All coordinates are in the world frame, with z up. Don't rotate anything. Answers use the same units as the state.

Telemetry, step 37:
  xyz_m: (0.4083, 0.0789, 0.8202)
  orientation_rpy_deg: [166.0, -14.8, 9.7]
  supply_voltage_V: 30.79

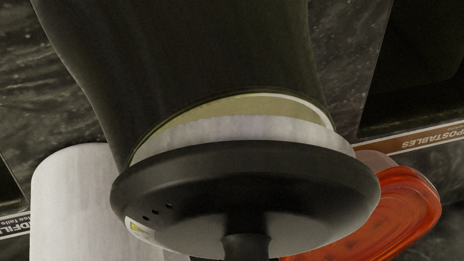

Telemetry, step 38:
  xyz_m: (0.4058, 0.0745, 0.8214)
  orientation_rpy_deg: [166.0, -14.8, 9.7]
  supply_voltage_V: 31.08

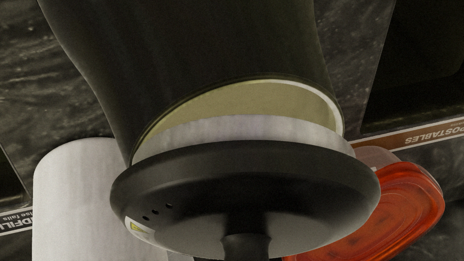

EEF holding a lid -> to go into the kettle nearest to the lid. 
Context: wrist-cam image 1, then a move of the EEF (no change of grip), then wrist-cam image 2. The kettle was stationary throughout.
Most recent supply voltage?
31.08 V

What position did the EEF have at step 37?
(0.4083, 0.0789, 0.8202)
